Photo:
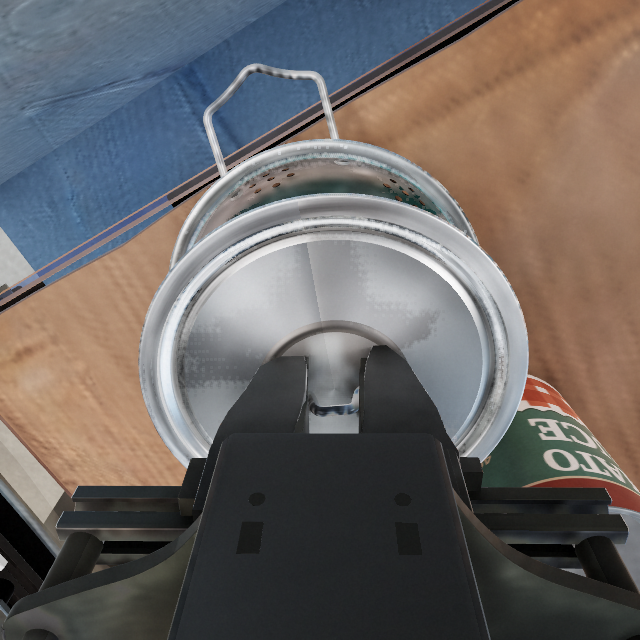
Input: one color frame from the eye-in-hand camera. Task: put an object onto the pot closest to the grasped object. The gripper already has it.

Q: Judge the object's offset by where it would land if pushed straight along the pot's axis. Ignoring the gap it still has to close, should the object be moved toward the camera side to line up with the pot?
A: Yes
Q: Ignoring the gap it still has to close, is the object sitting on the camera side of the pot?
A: No
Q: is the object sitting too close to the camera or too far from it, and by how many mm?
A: too far from the camera, 8 mm
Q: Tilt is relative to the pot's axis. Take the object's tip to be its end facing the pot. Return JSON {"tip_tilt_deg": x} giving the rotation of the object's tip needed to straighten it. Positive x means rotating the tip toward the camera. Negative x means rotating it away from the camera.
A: {"tip_tilt_deg": -7}
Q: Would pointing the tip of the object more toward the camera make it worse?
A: Yes
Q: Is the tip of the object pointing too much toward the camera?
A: Yes
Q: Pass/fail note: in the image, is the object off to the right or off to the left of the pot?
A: Off to the right
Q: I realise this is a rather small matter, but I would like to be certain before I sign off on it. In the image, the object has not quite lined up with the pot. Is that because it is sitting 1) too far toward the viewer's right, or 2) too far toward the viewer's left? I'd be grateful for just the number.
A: 1
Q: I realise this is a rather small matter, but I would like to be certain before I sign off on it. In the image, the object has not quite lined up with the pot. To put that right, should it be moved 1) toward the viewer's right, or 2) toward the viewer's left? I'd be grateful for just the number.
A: 2
